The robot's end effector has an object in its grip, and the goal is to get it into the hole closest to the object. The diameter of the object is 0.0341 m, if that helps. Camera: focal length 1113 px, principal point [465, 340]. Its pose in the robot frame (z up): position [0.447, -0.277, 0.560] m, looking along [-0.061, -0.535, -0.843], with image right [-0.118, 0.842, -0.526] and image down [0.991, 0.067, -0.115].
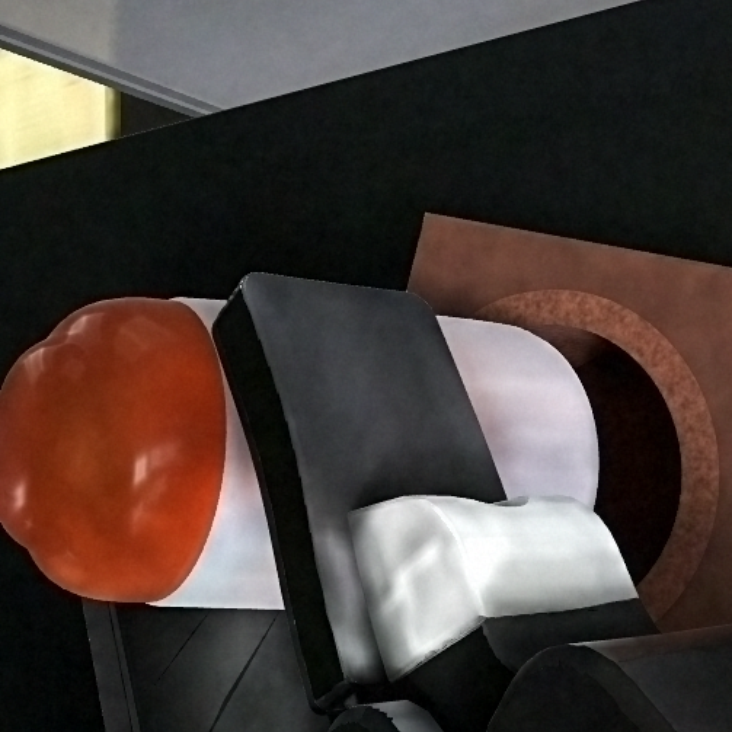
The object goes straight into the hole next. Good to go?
Not yet. Tilt the object's tail end 18 degrees to the near side, pivoting on its leading end. Then guide it straight in.
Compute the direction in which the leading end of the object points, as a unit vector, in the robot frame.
[-0.02, 0.31, -0.95]
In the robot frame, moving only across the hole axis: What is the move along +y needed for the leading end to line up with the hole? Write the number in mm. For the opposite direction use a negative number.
-0.1
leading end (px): [510, 465]
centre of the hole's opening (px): [541, 470]
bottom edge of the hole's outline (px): [536, 621]
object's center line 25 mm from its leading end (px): [341, 457]
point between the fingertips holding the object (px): [233, 407]
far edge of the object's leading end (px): [429, 463]
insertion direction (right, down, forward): [0.53, 0.11, 0.84]
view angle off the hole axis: 28 degrees
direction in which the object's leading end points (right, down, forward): [0.76, 0.11, 0.64]
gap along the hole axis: 8.3 mm
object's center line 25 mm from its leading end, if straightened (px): [392, 461]
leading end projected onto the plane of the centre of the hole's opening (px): [542, 467]
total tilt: 18 degrees
